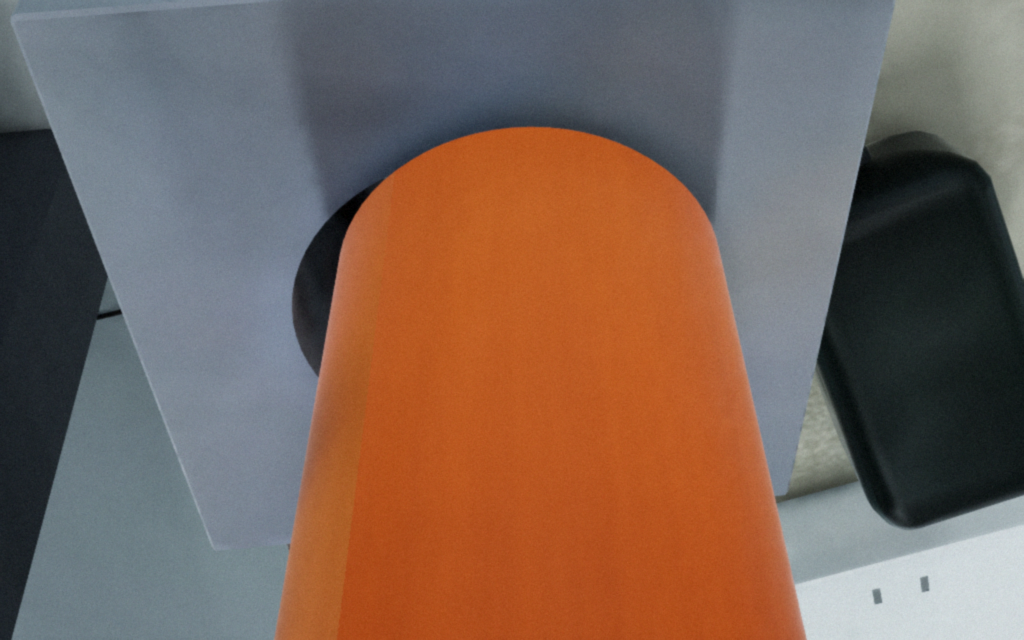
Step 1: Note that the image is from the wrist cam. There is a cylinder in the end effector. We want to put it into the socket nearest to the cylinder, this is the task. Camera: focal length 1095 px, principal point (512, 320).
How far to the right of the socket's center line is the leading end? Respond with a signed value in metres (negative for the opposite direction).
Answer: 0.0054

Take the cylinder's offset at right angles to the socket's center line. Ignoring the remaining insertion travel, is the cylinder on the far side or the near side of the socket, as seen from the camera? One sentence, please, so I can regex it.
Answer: It is on the near side.

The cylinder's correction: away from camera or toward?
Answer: Away from the camera.

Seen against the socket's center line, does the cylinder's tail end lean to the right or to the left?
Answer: left

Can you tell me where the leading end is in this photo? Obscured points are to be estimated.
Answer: (529, 283)

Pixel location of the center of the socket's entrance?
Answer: (488, 311)

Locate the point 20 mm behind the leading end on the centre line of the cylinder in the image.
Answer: (532, 408)

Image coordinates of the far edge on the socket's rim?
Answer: (509, 438)

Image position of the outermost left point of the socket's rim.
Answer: (295, 339)

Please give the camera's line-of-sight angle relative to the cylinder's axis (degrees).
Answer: 41

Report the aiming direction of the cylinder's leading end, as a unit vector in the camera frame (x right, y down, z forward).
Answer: [-0.01, -0.68, 0.73]

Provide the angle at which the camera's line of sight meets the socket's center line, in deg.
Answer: 42

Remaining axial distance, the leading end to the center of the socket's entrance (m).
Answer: 0.0046 m

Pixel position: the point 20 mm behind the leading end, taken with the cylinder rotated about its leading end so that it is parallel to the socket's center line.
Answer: (550, 406)

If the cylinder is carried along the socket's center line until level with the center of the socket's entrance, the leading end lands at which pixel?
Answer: (525, 259)

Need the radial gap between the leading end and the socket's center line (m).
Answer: 0.0093
